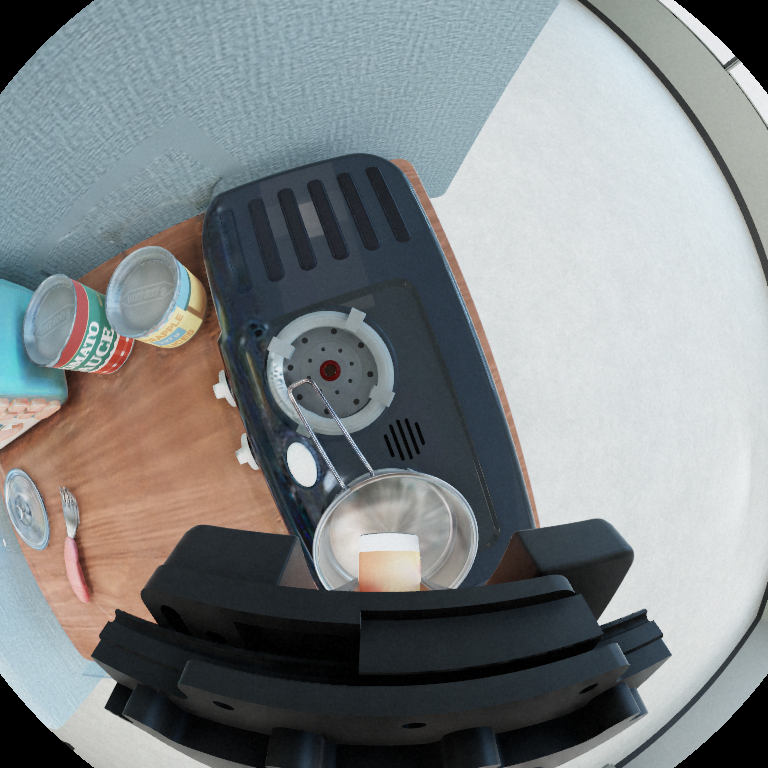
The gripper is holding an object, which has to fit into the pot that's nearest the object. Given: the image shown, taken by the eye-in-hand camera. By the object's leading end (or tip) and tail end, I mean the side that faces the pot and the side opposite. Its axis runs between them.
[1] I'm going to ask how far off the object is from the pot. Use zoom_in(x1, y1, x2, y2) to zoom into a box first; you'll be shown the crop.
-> zoom_in(180, 390, 540, 750)
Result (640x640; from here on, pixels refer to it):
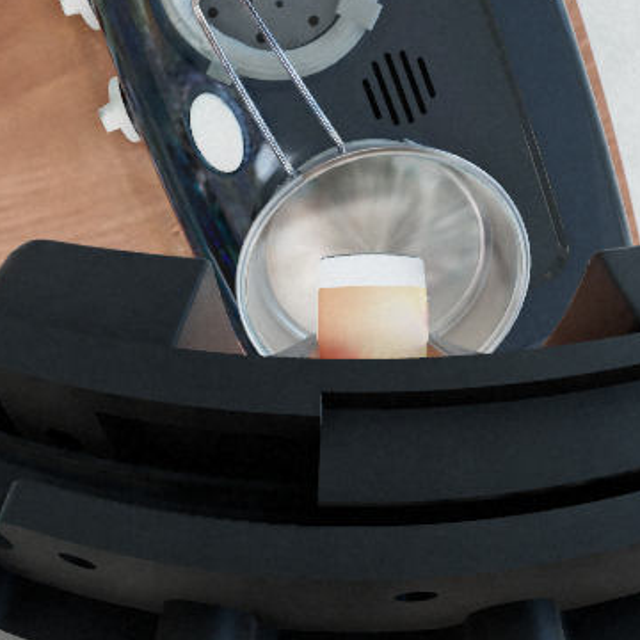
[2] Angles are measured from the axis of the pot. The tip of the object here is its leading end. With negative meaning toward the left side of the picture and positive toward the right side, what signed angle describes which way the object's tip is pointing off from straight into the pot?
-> +10°
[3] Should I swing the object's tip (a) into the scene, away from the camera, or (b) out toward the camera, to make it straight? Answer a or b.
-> a
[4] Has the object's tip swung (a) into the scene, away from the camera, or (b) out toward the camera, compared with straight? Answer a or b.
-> b
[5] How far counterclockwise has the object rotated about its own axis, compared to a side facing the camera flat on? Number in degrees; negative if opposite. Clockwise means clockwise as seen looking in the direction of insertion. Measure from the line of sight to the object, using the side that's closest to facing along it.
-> -2
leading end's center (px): (369, 330)
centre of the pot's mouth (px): (390, 289)
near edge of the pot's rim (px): (346, 163)
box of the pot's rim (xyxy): [246, 155, 521, 400]
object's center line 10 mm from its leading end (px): (370, 354)
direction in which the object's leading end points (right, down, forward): [-0.02, -0.16, 0.99]
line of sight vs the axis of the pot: 29°
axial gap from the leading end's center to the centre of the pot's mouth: 0.024 m
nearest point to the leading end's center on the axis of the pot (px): (405, 325)
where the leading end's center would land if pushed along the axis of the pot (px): (358, 293)
